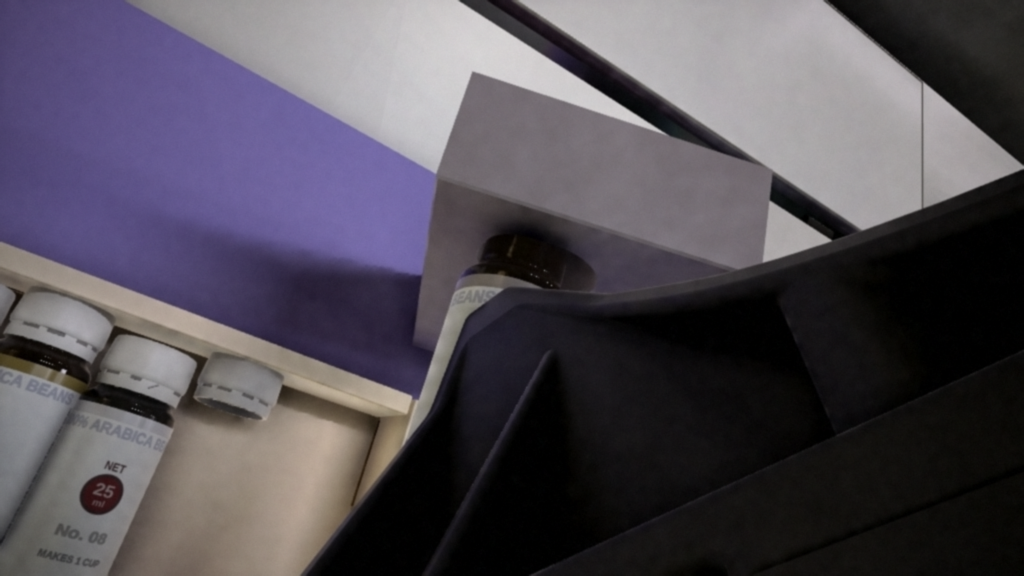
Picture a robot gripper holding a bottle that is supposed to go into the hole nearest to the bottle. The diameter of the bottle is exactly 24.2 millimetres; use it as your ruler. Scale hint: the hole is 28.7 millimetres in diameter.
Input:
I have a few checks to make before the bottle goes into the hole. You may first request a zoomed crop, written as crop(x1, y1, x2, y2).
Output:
crop(370, 90, 660, 380)
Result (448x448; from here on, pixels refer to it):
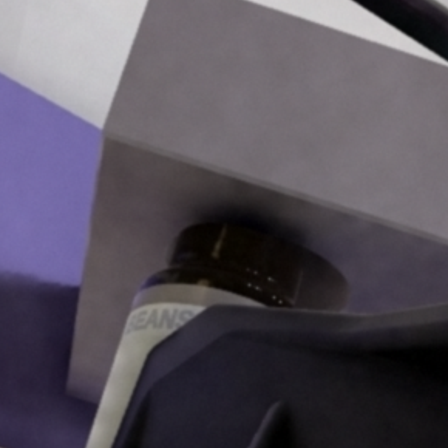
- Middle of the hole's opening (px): (256, 277)
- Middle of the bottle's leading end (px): (239, 257)
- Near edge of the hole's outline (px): (269, 234)
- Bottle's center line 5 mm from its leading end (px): (230, 288)
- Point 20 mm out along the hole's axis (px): (224, 399)
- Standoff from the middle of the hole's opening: 2.9 mm
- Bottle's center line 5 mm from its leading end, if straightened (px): (230, 288)
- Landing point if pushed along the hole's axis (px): (244, 239)

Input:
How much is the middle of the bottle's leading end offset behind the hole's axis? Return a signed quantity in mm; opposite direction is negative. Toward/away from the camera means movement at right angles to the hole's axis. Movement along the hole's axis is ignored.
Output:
-11.1

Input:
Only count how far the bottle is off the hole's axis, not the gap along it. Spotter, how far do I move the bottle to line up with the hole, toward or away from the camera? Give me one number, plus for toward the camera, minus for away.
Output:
-11.1 mm
